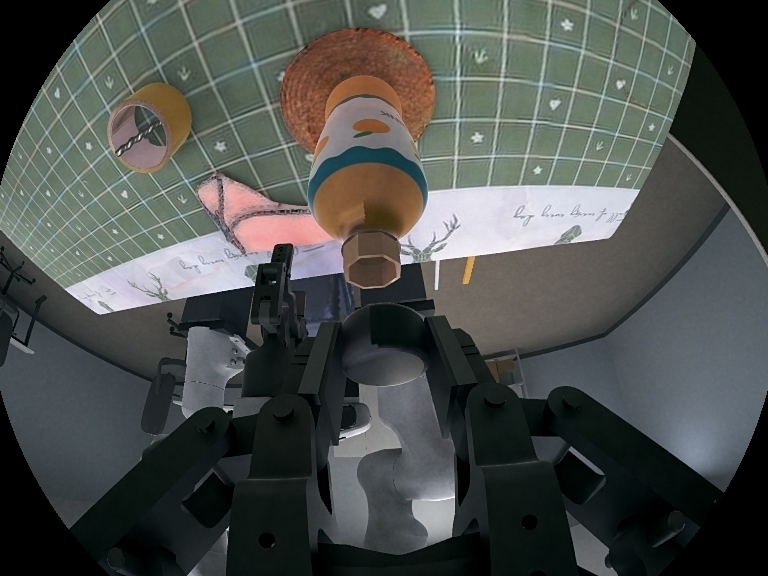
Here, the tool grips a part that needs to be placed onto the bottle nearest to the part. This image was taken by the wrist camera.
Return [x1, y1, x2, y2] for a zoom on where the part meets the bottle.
[300, 190, 520, 410]
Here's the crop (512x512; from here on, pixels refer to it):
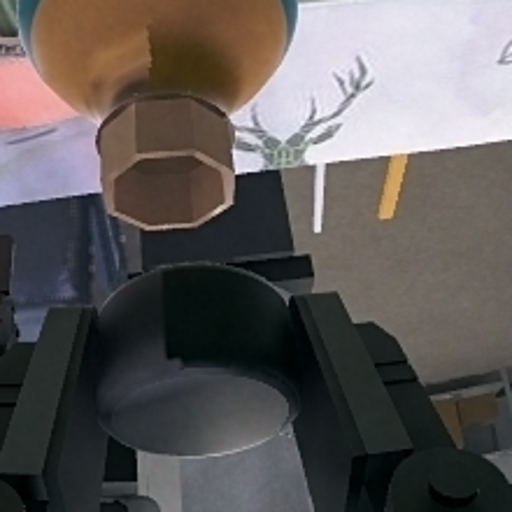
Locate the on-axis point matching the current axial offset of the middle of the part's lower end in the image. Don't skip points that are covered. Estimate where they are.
(176, 321)
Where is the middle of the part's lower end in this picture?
(193, 319)
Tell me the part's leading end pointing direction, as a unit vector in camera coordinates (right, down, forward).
[-0.06, -0.71, 0.70]
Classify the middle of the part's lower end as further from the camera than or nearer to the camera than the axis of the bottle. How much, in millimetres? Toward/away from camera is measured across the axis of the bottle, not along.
0 mm
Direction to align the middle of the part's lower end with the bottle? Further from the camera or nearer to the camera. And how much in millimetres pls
0 mm
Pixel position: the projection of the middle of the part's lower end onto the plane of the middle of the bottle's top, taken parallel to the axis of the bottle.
(182, 192)
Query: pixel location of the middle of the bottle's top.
(168, 193)
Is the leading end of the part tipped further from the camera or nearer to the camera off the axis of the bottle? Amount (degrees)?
further, 12.6°
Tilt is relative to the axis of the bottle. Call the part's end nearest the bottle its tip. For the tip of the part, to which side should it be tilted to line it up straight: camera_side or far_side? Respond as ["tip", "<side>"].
["tip", "camera_side"]
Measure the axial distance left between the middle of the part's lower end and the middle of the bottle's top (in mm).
24 mm
